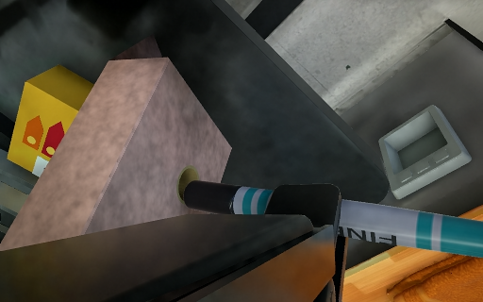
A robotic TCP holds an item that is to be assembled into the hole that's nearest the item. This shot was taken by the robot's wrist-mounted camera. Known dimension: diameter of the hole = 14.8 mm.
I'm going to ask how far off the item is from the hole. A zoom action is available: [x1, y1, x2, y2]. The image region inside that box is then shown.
[110, 100, 280, 270]
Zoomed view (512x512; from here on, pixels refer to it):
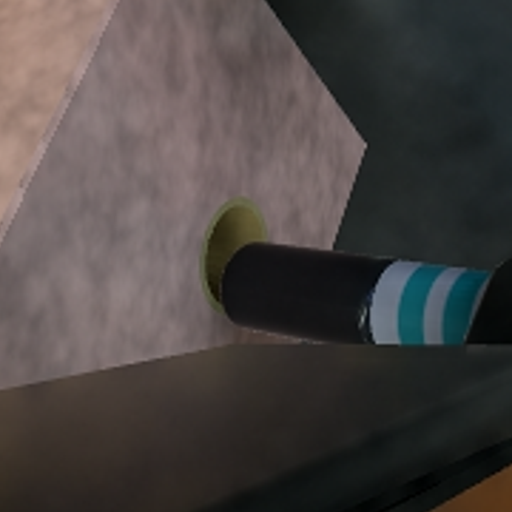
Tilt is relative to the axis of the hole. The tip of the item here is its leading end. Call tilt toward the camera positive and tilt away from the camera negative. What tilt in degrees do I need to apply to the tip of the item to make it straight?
+9°
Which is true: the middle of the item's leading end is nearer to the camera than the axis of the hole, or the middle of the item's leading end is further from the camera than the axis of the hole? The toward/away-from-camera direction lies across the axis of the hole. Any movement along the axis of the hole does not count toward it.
nearer
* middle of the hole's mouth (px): (235, 255)
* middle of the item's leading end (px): (244, 284)
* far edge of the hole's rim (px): (262, 260)
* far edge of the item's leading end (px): (272, 287)
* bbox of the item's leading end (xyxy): [214, 240, 273, 327]
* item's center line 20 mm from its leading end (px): (359, 301)
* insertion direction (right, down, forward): [-0.90, -0.07, 0.43]
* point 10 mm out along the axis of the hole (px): (294, 263)
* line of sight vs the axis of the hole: 56°
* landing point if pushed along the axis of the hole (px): (214, 279)
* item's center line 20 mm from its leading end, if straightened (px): (371, 303)
